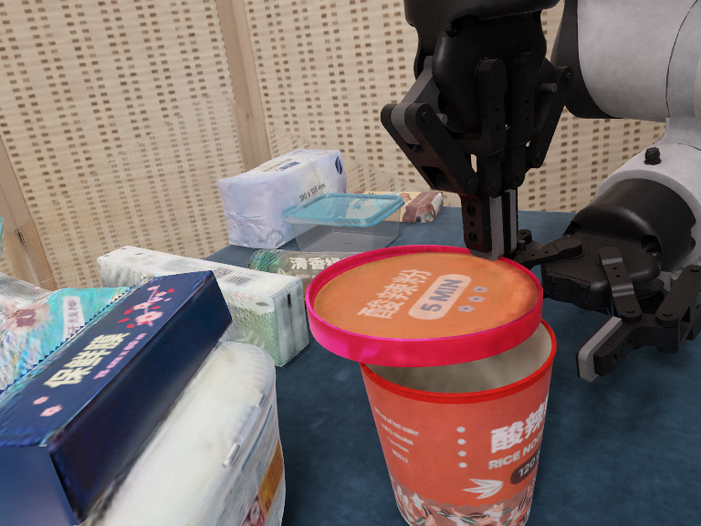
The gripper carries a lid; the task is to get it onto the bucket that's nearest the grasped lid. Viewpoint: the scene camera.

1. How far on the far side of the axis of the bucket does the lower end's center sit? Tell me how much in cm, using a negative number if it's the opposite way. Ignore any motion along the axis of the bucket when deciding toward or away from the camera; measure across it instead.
-1.19
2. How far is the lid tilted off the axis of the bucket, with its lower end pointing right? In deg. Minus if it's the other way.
0.7
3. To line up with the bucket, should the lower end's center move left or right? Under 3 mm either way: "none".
right
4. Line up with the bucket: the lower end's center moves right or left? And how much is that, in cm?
right, 1.50 cm
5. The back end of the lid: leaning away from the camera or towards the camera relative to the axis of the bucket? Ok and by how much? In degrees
away, 0.5 deg
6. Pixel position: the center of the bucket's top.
(451, 336)
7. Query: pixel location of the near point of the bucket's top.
(458, 396)
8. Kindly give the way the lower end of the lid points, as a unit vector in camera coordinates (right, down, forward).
[0.13, 0.92, 0.36]
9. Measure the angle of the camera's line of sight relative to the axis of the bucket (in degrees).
60.0 deg
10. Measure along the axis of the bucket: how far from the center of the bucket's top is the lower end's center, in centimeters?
2.41 cm
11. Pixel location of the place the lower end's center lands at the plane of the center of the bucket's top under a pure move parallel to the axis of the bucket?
(425, 348)
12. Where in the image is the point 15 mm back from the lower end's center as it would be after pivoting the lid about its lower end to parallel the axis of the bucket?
(419, 283)
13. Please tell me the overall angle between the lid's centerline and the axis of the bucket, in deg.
0.9 deg
